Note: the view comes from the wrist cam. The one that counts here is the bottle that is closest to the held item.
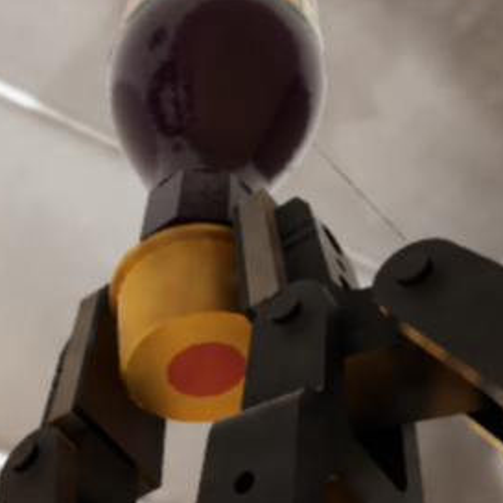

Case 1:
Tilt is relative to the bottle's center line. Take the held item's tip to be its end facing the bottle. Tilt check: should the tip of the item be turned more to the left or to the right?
right
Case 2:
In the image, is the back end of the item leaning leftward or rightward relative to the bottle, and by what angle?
Rightward, 11°
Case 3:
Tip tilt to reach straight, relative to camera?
2° toward the camera.
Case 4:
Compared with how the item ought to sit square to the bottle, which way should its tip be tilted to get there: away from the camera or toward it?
Toward it
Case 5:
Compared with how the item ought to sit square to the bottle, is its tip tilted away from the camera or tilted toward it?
Away from the camera
